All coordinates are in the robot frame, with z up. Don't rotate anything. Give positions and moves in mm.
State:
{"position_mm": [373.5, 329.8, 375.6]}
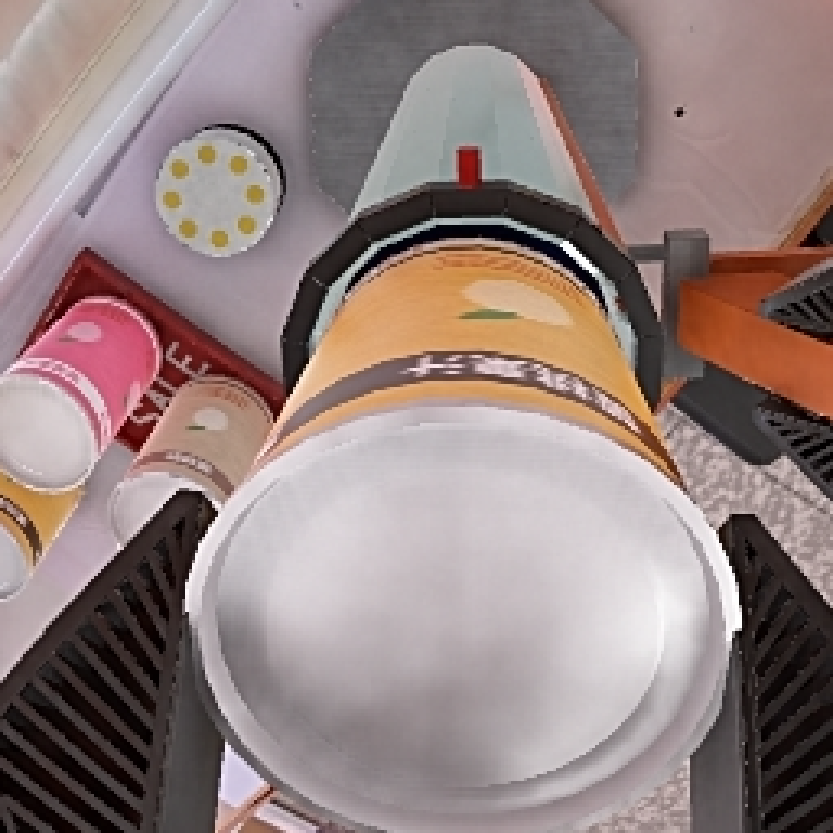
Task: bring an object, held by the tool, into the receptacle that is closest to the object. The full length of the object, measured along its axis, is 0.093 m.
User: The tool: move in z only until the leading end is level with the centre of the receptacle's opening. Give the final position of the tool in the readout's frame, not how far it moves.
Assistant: [373.5, 329.8, 369.1]
